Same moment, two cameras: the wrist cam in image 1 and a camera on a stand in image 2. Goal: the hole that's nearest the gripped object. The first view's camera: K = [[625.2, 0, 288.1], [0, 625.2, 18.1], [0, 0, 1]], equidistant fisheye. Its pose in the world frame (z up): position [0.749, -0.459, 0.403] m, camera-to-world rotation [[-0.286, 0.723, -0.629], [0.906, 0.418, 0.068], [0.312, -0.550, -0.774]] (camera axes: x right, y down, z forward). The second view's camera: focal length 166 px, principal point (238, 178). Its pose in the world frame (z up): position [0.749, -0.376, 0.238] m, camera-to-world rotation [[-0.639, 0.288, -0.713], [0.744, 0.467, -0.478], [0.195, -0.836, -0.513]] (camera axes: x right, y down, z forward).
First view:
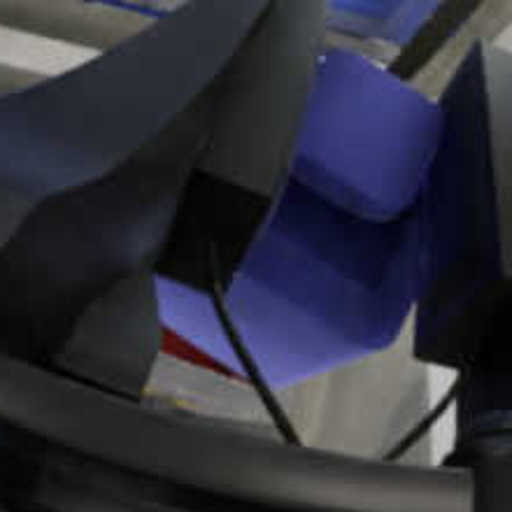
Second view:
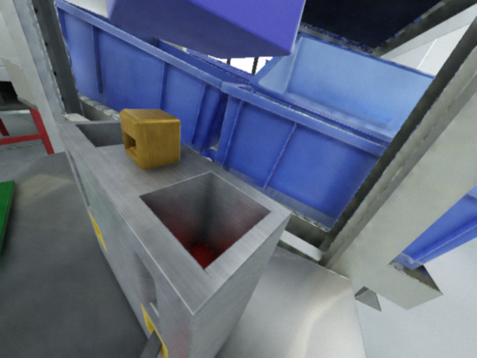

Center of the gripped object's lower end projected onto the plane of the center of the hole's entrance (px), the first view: (198, 313)
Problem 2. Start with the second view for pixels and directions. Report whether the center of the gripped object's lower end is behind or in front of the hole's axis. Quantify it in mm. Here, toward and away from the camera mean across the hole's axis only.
4 mm behind
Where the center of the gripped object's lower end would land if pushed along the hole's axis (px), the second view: (189, 197)
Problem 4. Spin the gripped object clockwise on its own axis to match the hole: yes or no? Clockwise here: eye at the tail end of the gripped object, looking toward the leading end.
No
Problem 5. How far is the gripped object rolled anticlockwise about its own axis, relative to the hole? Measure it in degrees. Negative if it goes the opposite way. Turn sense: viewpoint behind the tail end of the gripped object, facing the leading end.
-13.9
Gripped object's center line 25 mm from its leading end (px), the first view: (266, 254)
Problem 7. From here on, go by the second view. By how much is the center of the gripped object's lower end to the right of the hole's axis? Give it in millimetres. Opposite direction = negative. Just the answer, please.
-10
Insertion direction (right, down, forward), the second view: [-0.20, 0.84, 0.51]
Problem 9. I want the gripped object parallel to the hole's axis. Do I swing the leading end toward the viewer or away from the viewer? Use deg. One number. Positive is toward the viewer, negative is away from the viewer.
-4.8
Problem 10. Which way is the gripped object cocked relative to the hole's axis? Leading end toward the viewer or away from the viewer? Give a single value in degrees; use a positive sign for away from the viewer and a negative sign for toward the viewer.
-4.8
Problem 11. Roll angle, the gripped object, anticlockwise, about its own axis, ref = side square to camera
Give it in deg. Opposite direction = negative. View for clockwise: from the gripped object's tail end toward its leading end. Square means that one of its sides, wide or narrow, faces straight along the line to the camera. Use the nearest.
23.3
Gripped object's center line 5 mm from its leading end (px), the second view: (199, 17)
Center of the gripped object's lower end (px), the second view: (197, 38)
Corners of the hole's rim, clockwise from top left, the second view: (138, 195), (211, 171), (271, 211), (203, 269)
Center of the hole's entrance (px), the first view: (228, 311)
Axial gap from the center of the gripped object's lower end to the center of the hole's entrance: 63 mm
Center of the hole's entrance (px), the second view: (209, 203)
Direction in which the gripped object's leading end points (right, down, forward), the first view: [-0.26, 0.61, 0.75]
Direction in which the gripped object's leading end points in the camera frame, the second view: [-0.18, 0.88, 0.44]
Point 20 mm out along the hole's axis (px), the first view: (242, 303)
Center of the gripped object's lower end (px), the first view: (243, 282)
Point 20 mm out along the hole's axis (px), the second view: (213, 169)
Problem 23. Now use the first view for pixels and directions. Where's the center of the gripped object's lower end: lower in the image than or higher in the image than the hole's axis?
Lower
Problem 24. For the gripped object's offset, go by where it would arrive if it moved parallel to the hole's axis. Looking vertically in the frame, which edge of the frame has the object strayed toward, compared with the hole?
The bottom edge
